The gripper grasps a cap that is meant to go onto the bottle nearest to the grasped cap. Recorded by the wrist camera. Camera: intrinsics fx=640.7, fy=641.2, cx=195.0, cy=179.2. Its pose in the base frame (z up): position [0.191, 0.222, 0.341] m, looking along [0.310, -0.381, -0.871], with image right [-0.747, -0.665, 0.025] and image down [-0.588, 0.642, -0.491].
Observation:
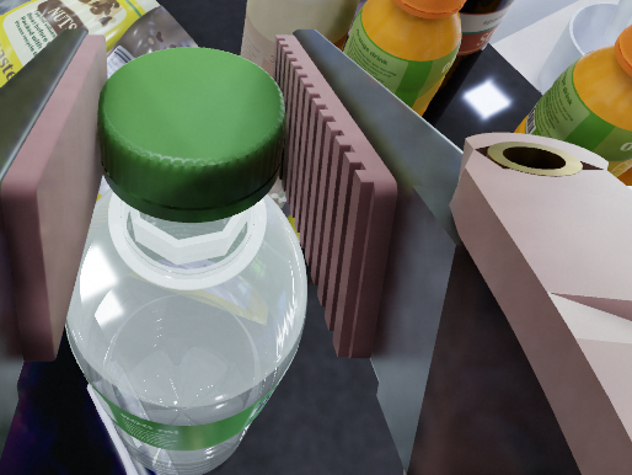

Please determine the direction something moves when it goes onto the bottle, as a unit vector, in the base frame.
[0.00, 0.00, -1.00]
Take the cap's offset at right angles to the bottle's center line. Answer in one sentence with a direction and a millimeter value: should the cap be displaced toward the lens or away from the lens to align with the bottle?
It should be displaced 1.9 mm away from the lens.
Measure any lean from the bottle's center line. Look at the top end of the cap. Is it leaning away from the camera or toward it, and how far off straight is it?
Away from the camera, 15 degrees
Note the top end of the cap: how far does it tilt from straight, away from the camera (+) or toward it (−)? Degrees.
15°
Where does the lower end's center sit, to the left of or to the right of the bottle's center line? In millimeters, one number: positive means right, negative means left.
0.2
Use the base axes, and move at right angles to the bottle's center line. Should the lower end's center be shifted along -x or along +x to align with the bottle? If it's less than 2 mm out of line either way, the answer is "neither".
neither
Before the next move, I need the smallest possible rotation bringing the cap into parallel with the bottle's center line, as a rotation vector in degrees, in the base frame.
[-11, -10, 0]
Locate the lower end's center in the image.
(190, 154)
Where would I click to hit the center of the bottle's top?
(188, 188)
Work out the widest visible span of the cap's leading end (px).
180
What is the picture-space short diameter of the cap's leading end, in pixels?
125
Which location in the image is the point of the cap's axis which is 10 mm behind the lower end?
(191, 106)
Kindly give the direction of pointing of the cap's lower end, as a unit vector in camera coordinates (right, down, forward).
[-0.02, 0.70, 0.72]
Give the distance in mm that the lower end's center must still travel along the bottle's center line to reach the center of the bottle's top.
14.9 mm
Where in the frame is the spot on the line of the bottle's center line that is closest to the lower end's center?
(189, 144)
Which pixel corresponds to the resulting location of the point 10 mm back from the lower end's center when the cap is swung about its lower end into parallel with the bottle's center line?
(192, 118)
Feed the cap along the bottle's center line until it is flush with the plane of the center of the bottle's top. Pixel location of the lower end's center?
(189, 197)
